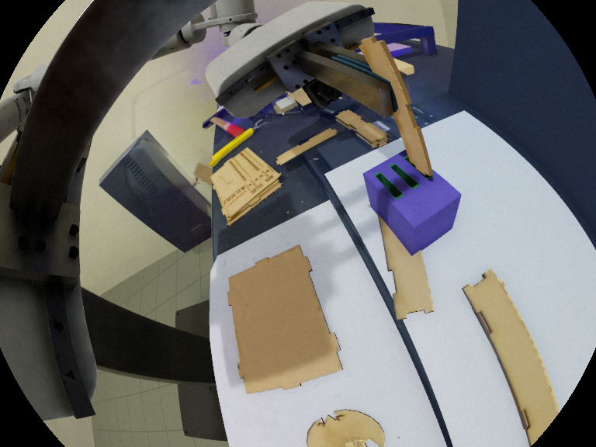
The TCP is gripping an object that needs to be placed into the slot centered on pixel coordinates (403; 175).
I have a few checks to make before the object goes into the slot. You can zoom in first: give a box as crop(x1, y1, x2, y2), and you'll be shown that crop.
crop(280, 40, 480, 240)
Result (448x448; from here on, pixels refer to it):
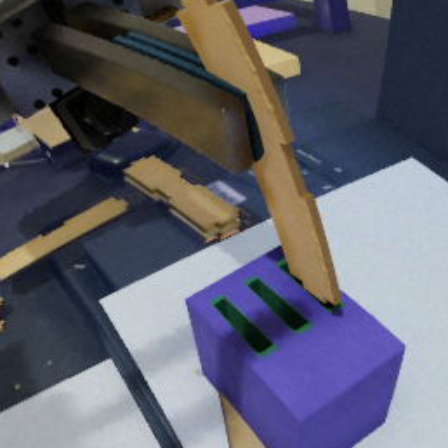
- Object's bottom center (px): (317, 293)
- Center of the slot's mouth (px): (275, 303)
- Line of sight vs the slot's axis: 45°
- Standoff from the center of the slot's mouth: 3.2 mm
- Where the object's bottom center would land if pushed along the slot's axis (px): (317, 301)
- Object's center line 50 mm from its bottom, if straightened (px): (309, 127)
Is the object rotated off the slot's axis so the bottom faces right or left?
Right
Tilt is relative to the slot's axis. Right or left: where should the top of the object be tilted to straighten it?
right
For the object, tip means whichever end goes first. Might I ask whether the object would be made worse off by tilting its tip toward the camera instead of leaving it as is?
Yes
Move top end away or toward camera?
toward
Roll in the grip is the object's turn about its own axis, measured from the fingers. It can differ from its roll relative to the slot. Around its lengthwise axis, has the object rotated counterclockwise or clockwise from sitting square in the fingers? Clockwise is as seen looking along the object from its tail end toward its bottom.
Clockwise
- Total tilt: 13°
